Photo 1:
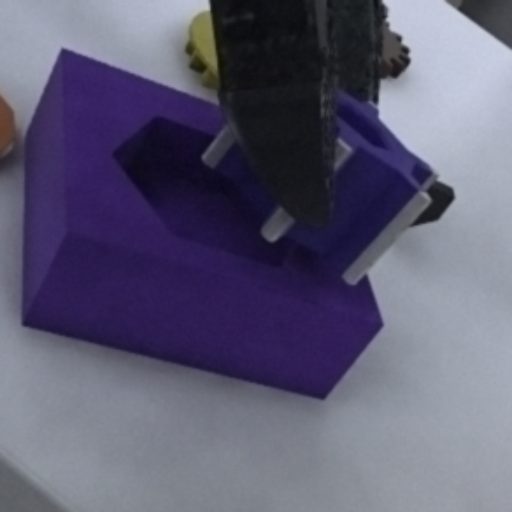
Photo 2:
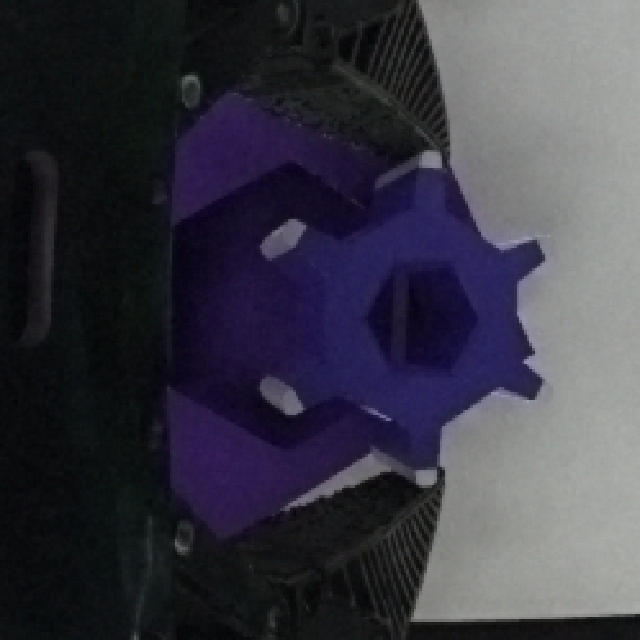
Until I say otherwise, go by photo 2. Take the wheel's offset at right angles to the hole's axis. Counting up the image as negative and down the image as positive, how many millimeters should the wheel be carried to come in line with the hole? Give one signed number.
-4 mm
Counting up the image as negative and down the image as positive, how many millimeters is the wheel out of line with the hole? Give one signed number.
+4 mm
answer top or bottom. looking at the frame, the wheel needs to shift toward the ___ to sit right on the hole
top
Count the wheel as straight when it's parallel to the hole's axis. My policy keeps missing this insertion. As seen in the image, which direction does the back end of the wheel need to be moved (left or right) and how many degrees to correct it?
Left, 8 degrees
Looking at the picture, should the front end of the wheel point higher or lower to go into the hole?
higher
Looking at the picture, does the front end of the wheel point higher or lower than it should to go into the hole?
lower
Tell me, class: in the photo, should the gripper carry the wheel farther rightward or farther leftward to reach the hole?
It should carry it farther leftward.
